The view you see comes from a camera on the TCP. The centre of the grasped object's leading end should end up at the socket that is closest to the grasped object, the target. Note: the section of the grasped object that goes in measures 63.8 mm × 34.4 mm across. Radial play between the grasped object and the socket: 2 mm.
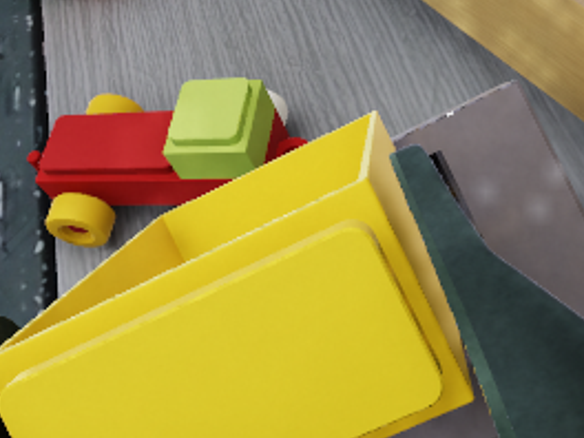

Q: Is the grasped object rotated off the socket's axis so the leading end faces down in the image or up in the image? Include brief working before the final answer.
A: Leading end at (294, 224)
50 mm back along its center line: (265, 281)
If it were straight, that would be at (278, 254)
The difference has a component of 28.1 px down in the image
At about 5.13 px/mm, that's 28.1 / 5.13 = 5.5 mm
Its tail end leans asin(5.5 / 50) = 6° that way, so its leading end points up in the image
Answer: up
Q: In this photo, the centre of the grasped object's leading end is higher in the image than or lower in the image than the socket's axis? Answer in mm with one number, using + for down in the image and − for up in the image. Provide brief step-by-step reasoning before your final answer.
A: Leading end at (294, 224), socket at (358, 269)
Gap along the axis ≈ 12.0 mm
Pushed straight in, it lands at (296, 219)
Its miss has a component of 49.4 px up in the image
Scale that way ≈ 3.72 px/mm
Offset = 49.4 / 3.72 = 13.3 mm
Answer: -13.3
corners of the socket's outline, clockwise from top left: (215, 259), (440, 150), (505, 279), (277, 387)
